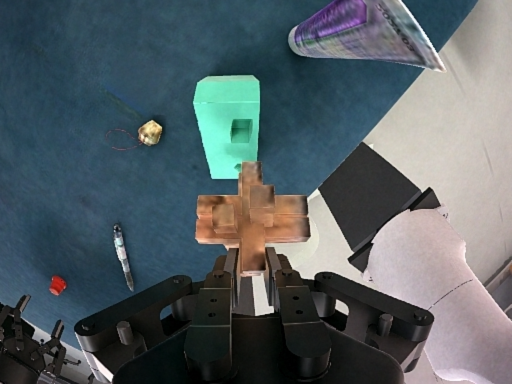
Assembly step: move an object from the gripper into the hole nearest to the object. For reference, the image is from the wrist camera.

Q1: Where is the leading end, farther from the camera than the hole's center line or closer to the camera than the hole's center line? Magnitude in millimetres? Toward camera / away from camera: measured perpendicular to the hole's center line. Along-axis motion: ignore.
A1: 9.5 mm farther

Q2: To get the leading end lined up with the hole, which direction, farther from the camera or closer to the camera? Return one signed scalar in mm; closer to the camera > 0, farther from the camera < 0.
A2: 9.5

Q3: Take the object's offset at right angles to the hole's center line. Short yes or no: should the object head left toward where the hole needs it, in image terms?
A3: Yes

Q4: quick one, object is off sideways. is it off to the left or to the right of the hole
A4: to the right

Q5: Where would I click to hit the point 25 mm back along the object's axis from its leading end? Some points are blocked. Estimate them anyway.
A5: (250, 202)

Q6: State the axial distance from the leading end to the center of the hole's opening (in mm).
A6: 29.0

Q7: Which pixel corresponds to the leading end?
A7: (249, 171)

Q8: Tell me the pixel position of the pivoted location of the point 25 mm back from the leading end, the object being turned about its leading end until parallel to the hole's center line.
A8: (249, 203)

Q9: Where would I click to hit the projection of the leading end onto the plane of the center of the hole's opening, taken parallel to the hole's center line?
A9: (249, 139)

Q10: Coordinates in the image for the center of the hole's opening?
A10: (241, 131)

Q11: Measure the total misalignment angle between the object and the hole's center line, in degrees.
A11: 0.5
